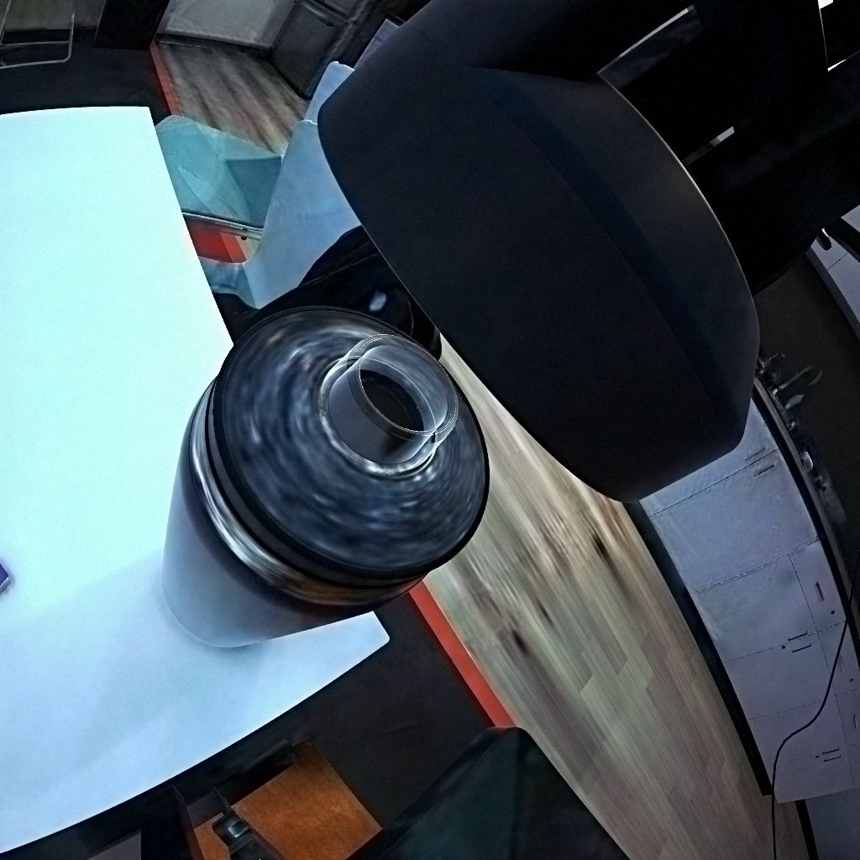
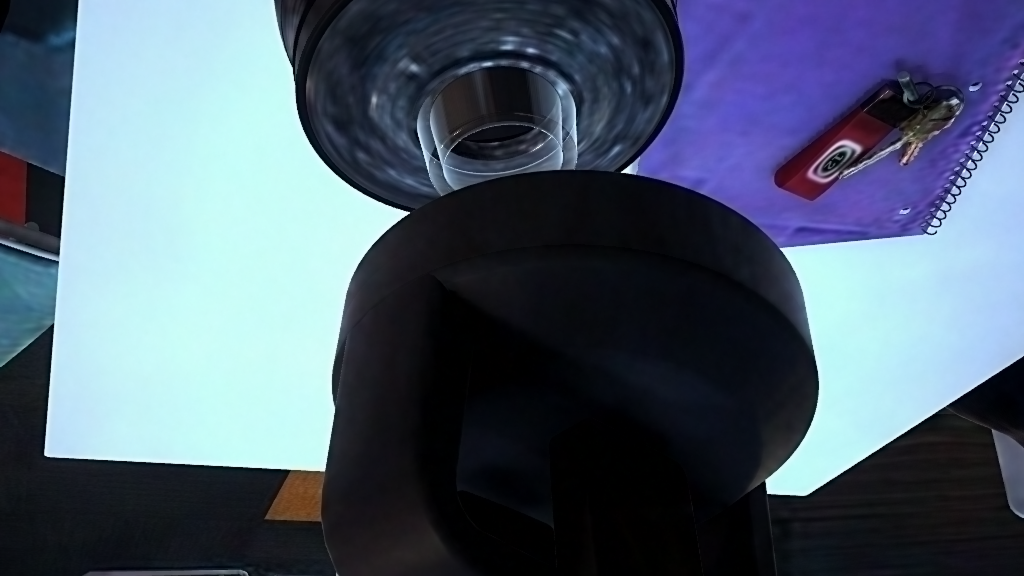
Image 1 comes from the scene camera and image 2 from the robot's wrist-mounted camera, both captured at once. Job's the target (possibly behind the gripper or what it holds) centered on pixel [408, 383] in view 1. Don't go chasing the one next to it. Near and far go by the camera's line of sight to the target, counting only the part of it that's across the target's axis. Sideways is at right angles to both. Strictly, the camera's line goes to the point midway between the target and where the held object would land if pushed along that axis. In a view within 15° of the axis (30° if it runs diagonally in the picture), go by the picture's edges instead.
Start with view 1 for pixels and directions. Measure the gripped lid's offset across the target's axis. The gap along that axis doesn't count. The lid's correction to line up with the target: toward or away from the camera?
Away
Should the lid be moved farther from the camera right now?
Yes
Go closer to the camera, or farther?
Farther.
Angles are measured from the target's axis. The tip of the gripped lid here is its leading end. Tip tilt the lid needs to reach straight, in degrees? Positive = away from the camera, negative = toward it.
+9°
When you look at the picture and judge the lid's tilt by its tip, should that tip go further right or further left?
The tip should go further right.
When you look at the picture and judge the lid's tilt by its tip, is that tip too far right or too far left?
The tip is too far left.
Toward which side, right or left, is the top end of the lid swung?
right
